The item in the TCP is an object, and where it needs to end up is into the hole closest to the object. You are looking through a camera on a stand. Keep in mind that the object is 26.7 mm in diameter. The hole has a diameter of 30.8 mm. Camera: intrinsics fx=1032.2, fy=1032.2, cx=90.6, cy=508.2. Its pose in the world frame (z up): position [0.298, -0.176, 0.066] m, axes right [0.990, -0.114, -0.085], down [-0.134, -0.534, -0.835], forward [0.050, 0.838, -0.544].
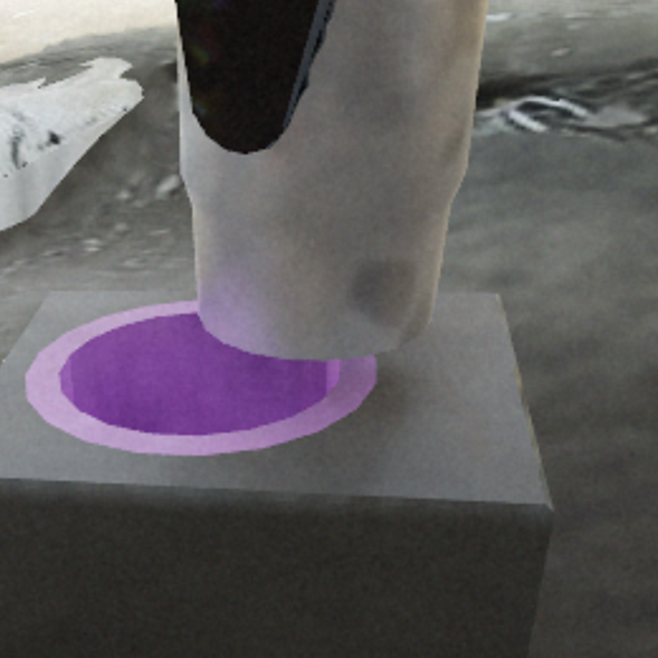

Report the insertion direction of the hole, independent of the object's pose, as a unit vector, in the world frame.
[0.00, 0.00, -1.00]
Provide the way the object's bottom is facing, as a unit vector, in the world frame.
[-0.01, 0.02, -1.00]
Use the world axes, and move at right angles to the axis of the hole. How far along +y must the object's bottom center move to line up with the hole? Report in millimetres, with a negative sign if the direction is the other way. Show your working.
Move right ≈ -12.4 mm, along [0.97, -0.24, 0.00]
Move farther from the camera ≈ 1.1 mm, along [0.24, 0.97, 0.00]
y: -12.4 × -0.24 + 1.1 × 0.97 = 4.0 mm
So: 4.0
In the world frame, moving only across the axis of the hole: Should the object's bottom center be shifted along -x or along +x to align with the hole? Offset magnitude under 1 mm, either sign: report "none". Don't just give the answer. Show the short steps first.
Move right ≈ -12.4 mm, along [0.97, -0.24, 0.00]
Move farther from the camera ≈ 1.1 mm, along [0.24, 0.97, 0.00]
x: -12.4 × 0.97 + 1.1 × 0.24 = -11.8 mm
So: -x
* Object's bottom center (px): [313, 310]
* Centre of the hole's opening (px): [197, 367]
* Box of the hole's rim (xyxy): [60, 312, 340, 435]
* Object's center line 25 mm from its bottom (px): [325, 55]
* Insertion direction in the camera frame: [0.09, 0.83, 0.54]
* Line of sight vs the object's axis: 67 degrees
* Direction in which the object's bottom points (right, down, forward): [0.07, 0.83, 0.56]
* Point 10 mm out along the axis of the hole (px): [194, 281]
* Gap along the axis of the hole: 6.8 mm
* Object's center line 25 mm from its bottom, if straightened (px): [321, 55]
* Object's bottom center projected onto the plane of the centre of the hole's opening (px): [311, 369]
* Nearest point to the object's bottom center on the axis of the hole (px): [195, 309]
